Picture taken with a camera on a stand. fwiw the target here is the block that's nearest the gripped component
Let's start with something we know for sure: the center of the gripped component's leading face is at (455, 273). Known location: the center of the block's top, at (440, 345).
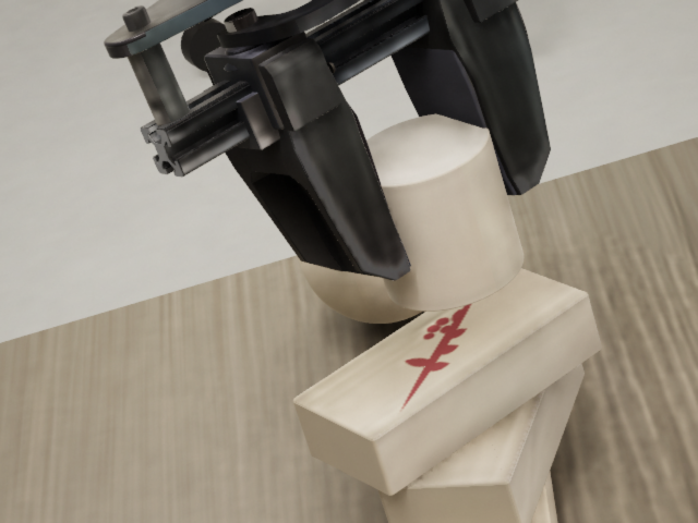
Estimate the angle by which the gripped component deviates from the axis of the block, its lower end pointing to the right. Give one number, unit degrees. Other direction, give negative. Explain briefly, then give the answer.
Lower end at (455, 273)
20 mm back along its center line: (430, 189)
If it were straight, that would be at (431, 190)
The difference has a component of 0.4 px to the left
At about 4.97 px/mm, that's 0.4 / 4.97 = 0.1 mm
Its back end leans asin(0.1 / 20) = 0° that way
Answer: 0

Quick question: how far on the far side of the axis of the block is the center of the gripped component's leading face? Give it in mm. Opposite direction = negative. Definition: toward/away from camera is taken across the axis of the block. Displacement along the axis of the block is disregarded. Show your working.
Lower end at (455, 273), block at (440, 345)
Gap along the axis ≈ 20.4 mm
Pushed straight on, it lands at (479, 355)
Its miss has a component of 20.4 px nearer to the camera
Scale that way ≈ 2.42 px/mm
Offset = 20.4 / 2.42 = 8.4 mm
Answer: -8.4
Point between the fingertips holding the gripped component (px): (440, 223)
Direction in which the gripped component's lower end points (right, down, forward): [0.27, 0.85, 0.46]
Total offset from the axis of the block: 11.1 mm
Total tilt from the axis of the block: 0 degrees
